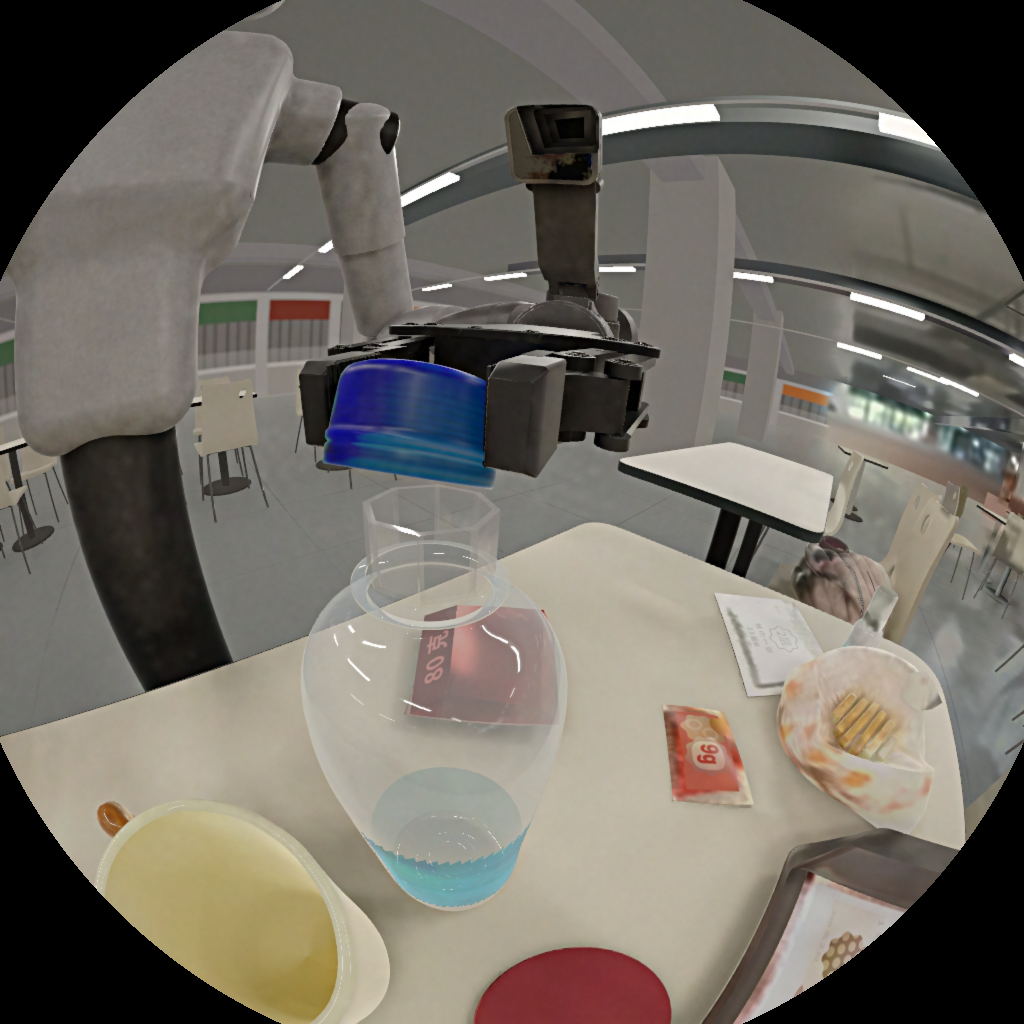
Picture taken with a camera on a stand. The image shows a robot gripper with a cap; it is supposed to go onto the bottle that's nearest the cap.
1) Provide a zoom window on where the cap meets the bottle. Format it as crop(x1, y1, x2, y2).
crop(280, 320, 640, 680)
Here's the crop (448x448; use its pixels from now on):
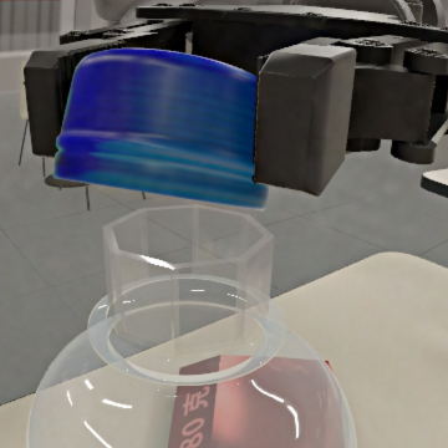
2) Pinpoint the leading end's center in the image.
x=158, y=194
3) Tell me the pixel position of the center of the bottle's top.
x=186, y=231
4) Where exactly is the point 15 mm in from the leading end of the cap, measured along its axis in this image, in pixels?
x=176, y=93
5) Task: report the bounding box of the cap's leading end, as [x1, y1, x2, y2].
[51, 177, 264, 211]
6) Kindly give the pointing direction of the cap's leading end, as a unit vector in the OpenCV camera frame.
[-0.16, 0.99, 0.05]
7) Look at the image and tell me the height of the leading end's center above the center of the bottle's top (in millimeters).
5.9 mm
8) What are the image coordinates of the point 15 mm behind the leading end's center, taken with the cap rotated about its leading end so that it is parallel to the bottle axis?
x=160, y=89
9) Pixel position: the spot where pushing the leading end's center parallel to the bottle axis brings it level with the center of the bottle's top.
x=158, y=232
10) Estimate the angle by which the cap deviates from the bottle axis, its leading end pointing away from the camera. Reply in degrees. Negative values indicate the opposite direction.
-16.9
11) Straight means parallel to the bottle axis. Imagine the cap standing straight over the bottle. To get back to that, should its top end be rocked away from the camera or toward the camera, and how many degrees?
Toward the camera, 16.9 degrees.
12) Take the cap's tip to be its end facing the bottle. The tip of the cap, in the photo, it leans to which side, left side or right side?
left
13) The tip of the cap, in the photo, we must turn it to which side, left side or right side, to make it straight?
right
